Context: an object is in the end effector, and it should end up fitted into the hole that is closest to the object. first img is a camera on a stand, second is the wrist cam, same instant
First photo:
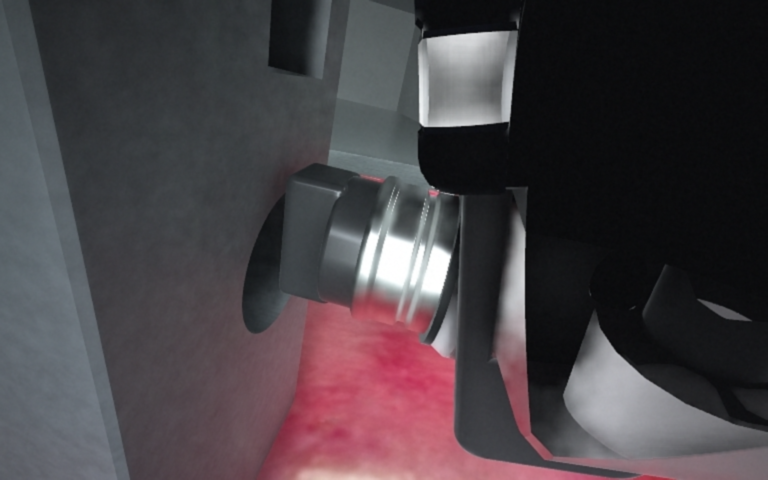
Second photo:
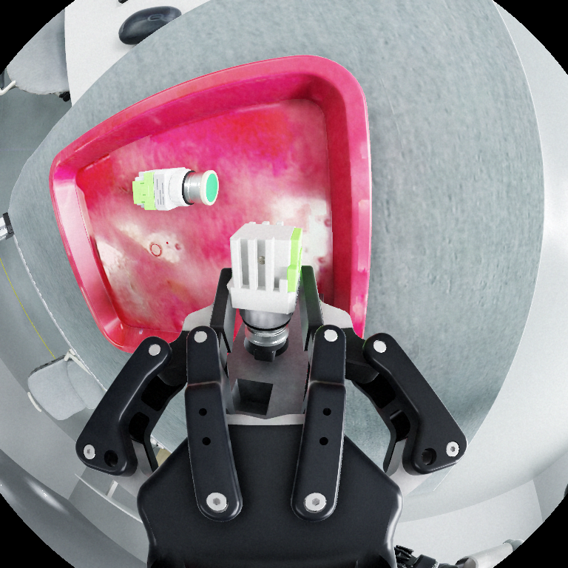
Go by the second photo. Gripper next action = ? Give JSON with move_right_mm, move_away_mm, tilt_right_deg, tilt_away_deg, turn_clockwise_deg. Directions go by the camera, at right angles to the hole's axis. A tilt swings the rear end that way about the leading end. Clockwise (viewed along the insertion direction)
{"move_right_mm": -0.4, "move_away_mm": 8.9, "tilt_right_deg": 0, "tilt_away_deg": 1, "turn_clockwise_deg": 0}

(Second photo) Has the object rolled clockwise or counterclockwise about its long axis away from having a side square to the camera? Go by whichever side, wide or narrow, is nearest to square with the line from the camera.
Clockwise
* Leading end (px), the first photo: (294,226)
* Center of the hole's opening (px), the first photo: (283,259)
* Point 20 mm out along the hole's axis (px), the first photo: (384,287)
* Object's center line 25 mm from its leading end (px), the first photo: (435,263)
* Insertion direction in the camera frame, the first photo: [-0.96, -0.26, 0.06]
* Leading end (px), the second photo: (267,349)
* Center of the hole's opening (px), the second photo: (266,341)
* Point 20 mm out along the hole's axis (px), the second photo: (265,316)
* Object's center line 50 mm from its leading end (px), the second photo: (265,273)
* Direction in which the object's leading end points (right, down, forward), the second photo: [-0.03, 0.87, 0.50]
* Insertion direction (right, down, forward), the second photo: [-0.02, 0.88, 0.48]
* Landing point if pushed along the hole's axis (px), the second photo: (267,351)
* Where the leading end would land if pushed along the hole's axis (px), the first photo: (281,222)

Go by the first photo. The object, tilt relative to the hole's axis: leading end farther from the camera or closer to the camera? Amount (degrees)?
Farther, 1 deg

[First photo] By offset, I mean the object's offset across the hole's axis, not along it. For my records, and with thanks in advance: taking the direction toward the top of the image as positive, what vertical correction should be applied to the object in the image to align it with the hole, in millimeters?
-6.3 mm

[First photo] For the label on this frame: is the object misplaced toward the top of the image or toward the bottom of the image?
Top

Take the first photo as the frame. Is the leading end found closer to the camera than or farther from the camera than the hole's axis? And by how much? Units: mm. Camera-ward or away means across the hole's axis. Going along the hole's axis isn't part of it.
Closer, 6.3 mm

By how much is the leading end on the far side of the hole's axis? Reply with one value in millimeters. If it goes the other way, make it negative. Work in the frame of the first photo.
-6.3
